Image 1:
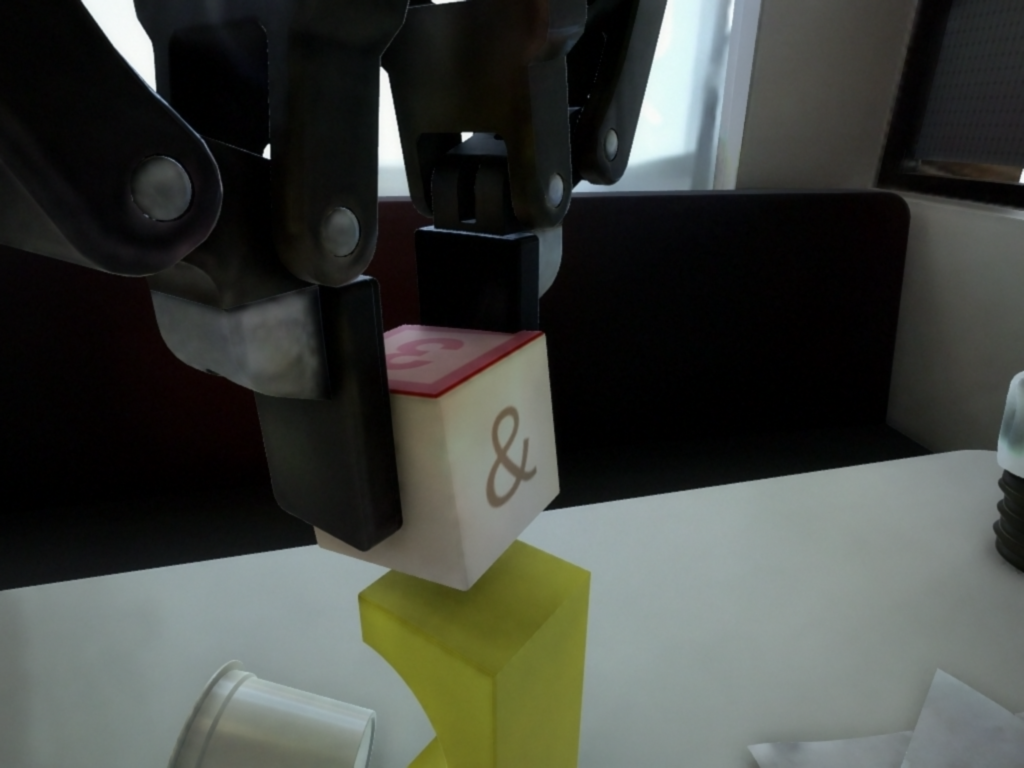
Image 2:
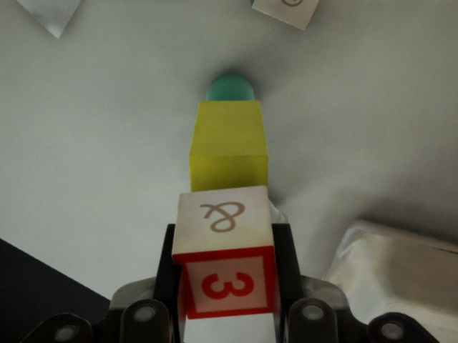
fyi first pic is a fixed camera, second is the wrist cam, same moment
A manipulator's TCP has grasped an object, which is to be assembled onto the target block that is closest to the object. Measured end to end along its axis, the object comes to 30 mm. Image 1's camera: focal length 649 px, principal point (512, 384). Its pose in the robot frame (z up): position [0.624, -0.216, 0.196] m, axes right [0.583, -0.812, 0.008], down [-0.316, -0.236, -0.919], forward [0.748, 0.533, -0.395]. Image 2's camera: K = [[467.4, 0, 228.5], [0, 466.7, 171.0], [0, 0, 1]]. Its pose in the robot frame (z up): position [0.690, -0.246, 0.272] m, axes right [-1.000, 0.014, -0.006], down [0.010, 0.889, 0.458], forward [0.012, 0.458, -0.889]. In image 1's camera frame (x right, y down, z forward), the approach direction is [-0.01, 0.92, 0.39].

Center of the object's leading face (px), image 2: (227, 221)
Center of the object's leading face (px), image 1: (443, 520)
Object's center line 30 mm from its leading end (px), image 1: (416, 353)
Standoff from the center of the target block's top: 9.2 mm
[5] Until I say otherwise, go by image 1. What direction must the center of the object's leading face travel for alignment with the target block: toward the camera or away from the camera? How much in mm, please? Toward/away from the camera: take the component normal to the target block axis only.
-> Toward, 5.5 mm
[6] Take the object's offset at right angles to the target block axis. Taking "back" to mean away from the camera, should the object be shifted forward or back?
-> forward
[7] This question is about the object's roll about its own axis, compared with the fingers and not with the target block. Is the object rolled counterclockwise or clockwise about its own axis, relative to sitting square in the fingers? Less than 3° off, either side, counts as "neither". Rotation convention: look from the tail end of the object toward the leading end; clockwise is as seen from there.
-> Counterclockwise
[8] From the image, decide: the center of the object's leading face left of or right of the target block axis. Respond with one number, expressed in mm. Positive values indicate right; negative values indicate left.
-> -5.4
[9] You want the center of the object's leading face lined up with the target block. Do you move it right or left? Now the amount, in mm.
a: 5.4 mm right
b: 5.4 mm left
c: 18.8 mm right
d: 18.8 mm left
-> a
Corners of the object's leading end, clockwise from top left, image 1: (316, 548), (427, 468), (561, 493), (467, 594)
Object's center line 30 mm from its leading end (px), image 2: (228, 285)
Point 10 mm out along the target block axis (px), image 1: (476, 534)
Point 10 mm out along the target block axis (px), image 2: (228, 204)
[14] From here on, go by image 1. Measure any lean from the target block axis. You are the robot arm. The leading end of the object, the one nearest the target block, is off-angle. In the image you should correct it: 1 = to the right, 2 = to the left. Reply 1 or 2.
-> 2
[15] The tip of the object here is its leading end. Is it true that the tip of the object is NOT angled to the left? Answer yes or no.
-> yes
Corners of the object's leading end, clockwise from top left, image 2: (178, 192), (266, 184), (271, 248), (192, 255)
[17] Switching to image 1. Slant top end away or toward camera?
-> toward
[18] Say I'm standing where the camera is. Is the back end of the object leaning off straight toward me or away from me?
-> Away
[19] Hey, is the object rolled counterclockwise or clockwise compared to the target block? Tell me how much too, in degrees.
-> Counterclockwise, 5.5°
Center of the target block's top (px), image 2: (228, 190)
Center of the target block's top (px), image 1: (477, 582)
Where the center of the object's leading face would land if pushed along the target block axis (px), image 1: (445, 563)
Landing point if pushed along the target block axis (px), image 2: (227, 208)
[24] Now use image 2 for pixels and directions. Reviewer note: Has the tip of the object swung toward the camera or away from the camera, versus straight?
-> The tip has swung 7.3° toward the camera.
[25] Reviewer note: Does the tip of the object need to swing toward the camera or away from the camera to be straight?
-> The tip needs to swing 7.3° away from the camera.
